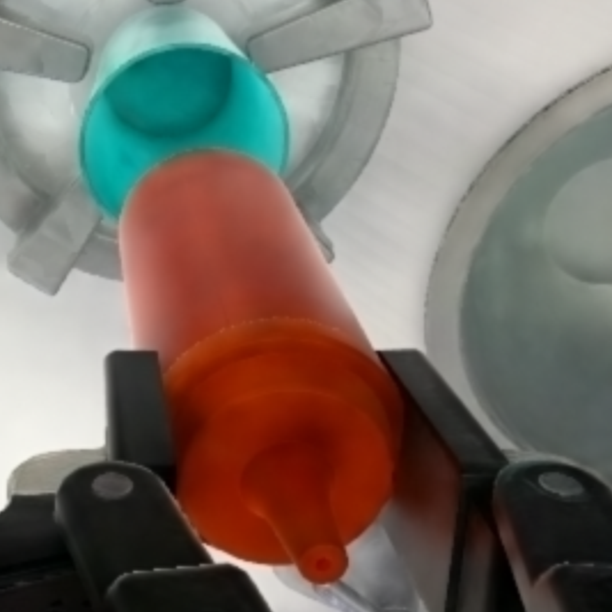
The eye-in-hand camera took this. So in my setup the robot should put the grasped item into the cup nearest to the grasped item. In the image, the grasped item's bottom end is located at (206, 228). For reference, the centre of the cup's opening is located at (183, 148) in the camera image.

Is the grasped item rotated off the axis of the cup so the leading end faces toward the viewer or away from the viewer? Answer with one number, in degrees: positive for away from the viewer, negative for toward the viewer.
-2

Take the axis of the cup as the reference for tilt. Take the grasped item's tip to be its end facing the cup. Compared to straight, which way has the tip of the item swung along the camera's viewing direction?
Toward the camera

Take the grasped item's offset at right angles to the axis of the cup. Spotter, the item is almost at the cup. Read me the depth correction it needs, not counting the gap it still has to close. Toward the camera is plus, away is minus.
+3.6 mm

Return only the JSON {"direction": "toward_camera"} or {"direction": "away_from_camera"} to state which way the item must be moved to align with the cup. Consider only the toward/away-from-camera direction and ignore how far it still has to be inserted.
{"direction": "toward_camera"}

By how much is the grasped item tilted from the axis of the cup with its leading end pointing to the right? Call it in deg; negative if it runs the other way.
1
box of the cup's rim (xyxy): [85, 50, 283, 239]
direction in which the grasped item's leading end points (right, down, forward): [0.06, -0.45, 0.89]
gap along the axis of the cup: 41.6 mm
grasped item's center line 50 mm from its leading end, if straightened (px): (233, 343)
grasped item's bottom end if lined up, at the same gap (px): (198, 212)
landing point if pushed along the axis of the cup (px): (190, 161)
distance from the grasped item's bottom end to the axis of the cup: 3.7 mm
